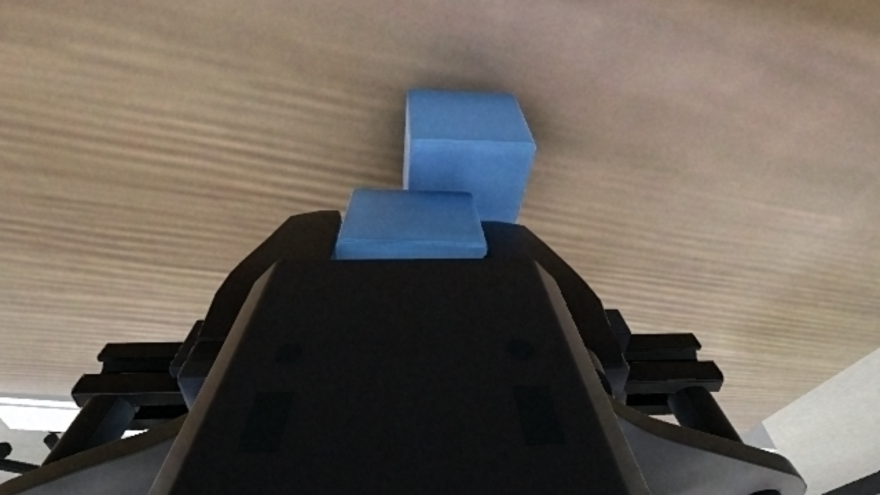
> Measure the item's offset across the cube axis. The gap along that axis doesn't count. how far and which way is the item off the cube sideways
15.0 mm left
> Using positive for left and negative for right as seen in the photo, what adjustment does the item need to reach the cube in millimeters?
-15.0 mm
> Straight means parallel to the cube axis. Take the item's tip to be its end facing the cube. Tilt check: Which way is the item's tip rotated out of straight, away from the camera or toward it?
The tip is rotated 16° away from the camera.
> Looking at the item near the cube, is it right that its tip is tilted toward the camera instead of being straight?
No
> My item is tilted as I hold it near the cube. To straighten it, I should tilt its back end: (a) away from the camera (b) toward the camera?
a
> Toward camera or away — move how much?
10.2 mm toward the camera.
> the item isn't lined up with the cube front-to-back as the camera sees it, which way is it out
back, away from the camera
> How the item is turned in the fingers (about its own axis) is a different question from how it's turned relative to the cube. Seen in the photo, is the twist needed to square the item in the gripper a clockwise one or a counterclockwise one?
It's a counterclockwise twist.
